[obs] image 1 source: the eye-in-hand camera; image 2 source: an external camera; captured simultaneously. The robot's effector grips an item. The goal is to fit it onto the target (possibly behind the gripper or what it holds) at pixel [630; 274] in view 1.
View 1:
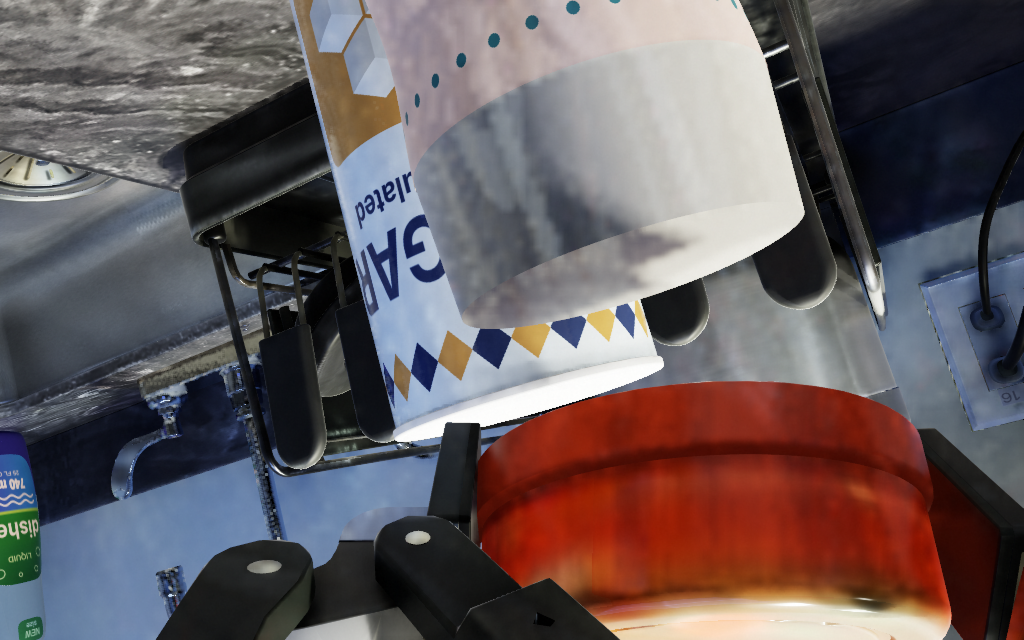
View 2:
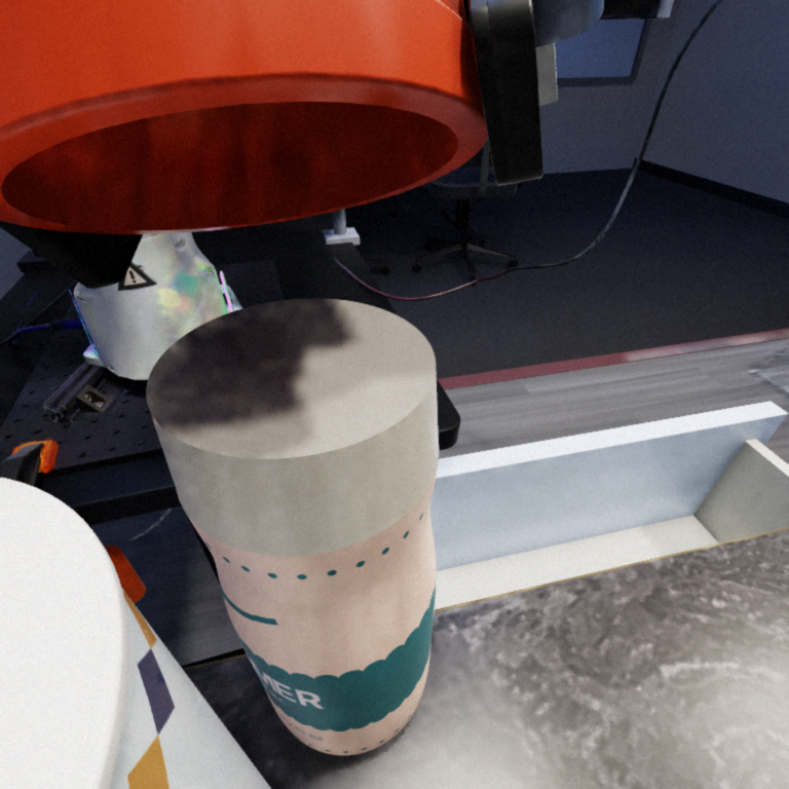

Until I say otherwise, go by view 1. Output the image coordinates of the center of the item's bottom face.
[689, 474]

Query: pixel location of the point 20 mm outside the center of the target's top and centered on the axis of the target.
[663, 382]

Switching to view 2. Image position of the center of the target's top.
[296, 358]

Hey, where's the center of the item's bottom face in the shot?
[257, 189]

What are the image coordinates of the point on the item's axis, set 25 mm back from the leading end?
[217, 13]

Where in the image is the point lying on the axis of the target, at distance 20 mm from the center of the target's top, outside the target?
[282, 273]

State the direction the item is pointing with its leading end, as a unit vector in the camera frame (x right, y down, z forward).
[0.17, 0.96, 0.24]

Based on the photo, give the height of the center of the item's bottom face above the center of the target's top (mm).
36.5 mm

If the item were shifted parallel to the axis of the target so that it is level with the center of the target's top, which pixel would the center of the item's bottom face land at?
[290, 370]

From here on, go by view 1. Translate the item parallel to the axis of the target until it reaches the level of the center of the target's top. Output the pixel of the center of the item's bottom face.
[629, 280]

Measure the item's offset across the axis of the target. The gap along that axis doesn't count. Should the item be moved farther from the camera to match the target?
No

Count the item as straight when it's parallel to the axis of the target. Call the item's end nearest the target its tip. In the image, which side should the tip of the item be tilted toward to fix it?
Left

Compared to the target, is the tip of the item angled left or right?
Right.

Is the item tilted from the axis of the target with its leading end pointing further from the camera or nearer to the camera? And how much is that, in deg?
Further, 24 degrees

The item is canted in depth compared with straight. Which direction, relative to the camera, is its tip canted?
Away from the camera

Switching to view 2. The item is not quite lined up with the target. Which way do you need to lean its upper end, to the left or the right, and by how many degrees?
To the right, 3°

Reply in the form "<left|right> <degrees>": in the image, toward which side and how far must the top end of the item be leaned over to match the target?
right 3

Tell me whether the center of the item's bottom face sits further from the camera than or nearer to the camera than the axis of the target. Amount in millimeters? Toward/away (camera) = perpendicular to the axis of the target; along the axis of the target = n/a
Nearer, 4.4 mm

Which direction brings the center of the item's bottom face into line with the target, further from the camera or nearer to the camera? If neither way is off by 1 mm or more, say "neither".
Further
